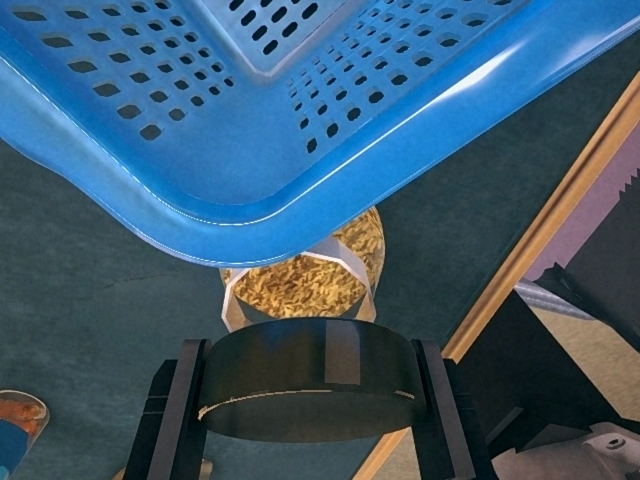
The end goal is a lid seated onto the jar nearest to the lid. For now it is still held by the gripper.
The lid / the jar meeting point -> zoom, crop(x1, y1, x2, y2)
crop(150, 150, 450, 450)
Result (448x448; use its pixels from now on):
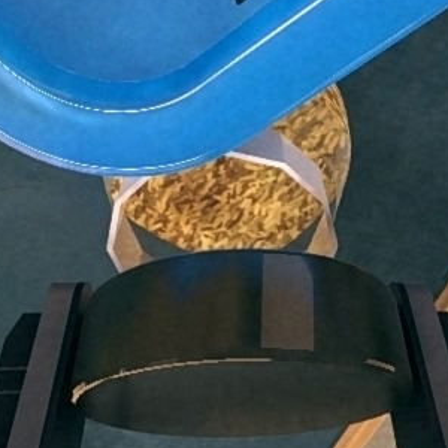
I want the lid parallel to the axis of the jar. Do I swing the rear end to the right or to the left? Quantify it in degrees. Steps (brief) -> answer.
Leading end at (242, 316)
10 mm back along its center line: (242, 366)
If it were straight, that would be at (242, 357)
The difference has a component of 0.9 px to the right
At about 5.04 px/mm, that's 0.9 / 5.04 = 0.2 mm
Its rear end leans asin(0.2 / 10) = 1° that way, so its leading end points to the left
Answer: Left, 1 degree
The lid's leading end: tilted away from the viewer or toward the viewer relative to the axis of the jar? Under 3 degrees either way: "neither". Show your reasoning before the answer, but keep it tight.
If it were straight, the lid would be seen about 50° from end-on
It's seen about 70° from end-on
Its rear end leans 70 - 50 = 20° away from the viewer, so its leading end points toward the viewer
Answer: Toward
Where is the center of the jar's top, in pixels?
(223, 247)
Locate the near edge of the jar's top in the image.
(223, 150)
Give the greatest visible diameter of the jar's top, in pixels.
229 px
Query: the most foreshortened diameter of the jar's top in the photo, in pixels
173 px
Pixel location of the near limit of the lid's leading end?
(247, 245)
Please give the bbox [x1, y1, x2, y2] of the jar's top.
[108, 151, 337, 324]
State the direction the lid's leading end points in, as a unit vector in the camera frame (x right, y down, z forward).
[-0.03, -0.77, 0.64]
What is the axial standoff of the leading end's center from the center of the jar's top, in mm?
21.6 mm
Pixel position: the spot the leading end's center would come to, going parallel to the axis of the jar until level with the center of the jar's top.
(241, 246)
